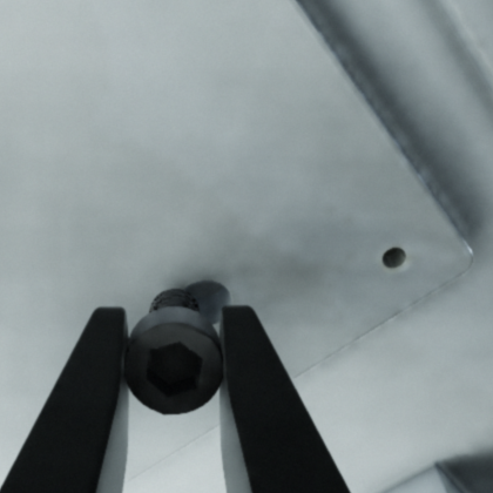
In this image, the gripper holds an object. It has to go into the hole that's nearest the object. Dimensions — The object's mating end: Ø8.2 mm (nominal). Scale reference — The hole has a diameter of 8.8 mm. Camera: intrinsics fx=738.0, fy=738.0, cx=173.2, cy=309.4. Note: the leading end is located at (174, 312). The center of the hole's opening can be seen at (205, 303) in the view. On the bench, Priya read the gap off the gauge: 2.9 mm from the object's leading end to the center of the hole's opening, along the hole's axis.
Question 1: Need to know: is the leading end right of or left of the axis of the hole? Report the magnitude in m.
Left, 0.0052 m
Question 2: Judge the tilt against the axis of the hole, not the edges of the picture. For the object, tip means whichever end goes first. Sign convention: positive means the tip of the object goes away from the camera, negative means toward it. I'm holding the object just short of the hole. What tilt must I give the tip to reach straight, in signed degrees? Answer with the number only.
-18
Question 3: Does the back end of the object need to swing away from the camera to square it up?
Yes
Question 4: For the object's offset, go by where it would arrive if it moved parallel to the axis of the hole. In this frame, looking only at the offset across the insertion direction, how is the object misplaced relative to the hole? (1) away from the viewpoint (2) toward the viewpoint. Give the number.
2
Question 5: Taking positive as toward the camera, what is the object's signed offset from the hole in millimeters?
+0.6 mm
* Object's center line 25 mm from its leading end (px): (174, 361)
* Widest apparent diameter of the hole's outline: 52 px
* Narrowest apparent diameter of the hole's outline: 44 px
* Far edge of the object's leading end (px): (176, 336)
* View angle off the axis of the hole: 33°
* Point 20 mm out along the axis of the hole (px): (212, 377)
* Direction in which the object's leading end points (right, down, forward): [0.00, -0.26, 0.97]
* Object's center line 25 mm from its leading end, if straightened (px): (177, 411)
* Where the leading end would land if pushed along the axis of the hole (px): (174, 302)
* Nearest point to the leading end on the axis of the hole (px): (206, 313)
